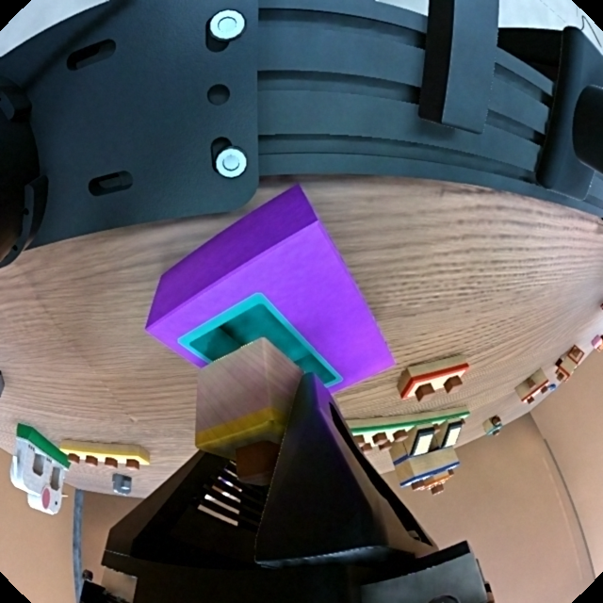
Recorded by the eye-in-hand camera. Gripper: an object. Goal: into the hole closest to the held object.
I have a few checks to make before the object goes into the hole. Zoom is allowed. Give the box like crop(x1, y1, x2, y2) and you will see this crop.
crop(130, 180, 380, 430)
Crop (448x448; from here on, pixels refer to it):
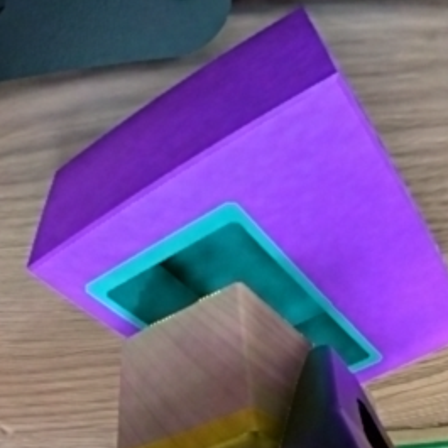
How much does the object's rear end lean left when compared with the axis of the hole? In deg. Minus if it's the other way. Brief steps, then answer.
Leading end at [262, 372]
10 mm back along its center line: [267, 408]
If it were straight, that would be at [268, 409]
The difference has a component of 0.4 px left
At about 4.38 px/mm, that's 0.4 / 4.38 = 0.1 mm
Its rear end leans asin(0.1 / 10) = 1° that way, so its leading end points right
Answer: +1
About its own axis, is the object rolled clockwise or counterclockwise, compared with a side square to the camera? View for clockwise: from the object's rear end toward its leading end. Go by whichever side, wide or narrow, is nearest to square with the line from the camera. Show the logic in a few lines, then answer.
Across its leading end, its midline runs from [211, 393] to [319, 347]
Square to the camera, that would run from [197, 379] to [327, 363]
So it's rolled about 30° counterclockwise
Answer: counterclockwise
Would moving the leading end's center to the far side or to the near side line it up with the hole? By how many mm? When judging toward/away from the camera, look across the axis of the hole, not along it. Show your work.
Leading end at [262, 372], hole at [254, 332]
Gap along the axis ≈ 10.3 mm
Pushed straight in, it lands at [257, 337]
Its miss has a component of 5.2 px to the far side
Scale that way ≈ 2.23 px/mm
Offset = 5.2 / 2.23 = 2.3 mm
Answer: near side, 2.3 mm
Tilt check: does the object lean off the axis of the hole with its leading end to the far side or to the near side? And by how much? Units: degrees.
far side, 1°
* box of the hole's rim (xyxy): [103, 219, 371, 400]
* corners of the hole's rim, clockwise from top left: [103, 294], [235, 219], [371, 356], [266, 400]
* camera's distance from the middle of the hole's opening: 12.5 cm
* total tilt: 1°
